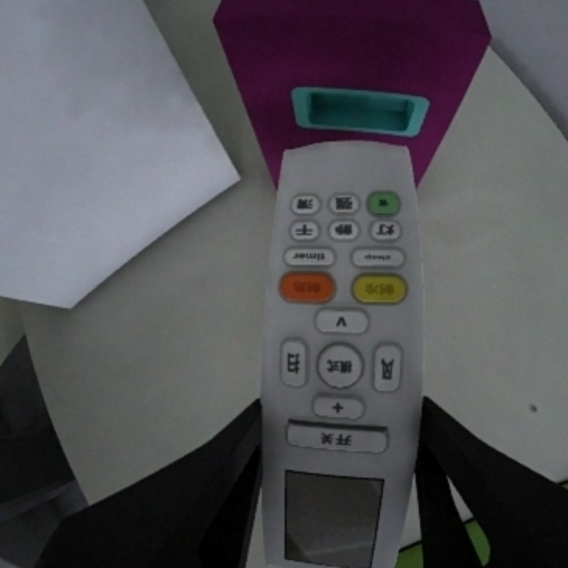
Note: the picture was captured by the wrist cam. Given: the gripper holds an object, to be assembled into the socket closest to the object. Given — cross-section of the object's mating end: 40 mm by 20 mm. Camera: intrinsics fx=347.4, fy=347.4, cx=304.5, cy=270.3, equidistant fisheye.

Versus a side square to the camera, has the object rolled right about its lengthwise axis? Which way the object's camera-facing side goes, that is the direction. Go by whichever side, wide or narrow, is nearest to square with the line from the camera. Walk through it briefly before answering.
Across its leading end, its midline runs from (305, 152) to (390, 150)
Square to the camera, that would run from (304, 150) to (390, 151)
So it's rolled about 5° left
Answer: No
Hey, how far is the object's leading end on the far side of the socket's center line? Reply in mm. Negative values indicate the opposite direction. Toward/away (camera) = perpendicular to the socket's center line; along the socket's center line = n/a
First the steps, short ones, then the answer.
Leading end at (347, 150), socket at (359, 112)
Gap along the axis ≈ 28.8 mm
Pushed straight in, it lands at (351, 85)
Its miss has a component of 26.6 px closer to the camera
Scale that way ≈ 1.61 px/mm
Offset = 26.6 / 1.61 = 16.5 mm
Answer: -16.5
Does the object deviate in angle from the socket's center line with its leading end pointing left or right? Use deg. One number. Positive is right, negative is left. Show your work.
Leading end at (347, 150)
50 mm back along its center line: (345, 308)
If it were straight, that would be at (335, 307)
The difference has a component of 10.6 px right
At about 3.42 px/mm, that's 10.6 / 3.42 = 3.1 mm
Its back end leans asin(3.1 / 50) = 4° that way, so its leading end points left
Answer: -4
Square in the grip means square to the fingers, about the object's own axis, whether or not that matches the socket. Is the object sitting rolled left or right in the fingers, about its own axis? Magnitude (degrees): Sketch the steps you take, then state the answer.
Across its leading end, its midline runs from (305, 152) to (390, 150)
Square in the fingers, that would run from (304, 150) to (390, 152)
So it's rolled about 8° left
Answer: Left, 8 deg
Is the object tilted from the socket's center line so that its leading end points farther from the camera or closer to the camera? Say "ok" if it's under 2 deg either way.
Closer
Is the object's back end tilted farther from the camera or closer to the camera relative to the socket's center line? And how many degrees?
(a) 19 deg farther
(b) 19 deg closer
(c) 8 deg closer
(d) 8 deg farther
d
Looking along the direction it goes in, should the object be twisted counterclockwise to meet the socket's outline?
No.
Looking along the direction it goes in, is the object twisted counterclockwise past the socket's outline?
Yes.
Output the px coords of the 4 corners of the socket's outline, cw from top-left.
(304, 91), (416, 101), (406, 132), (308, 124)
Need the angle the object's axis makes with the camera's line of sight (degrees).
67 deg
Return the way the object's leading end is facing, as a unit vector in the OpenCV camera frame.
[0.03, -1.00, 0.06]
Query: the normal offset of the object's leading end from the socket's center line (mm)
16.9 mm
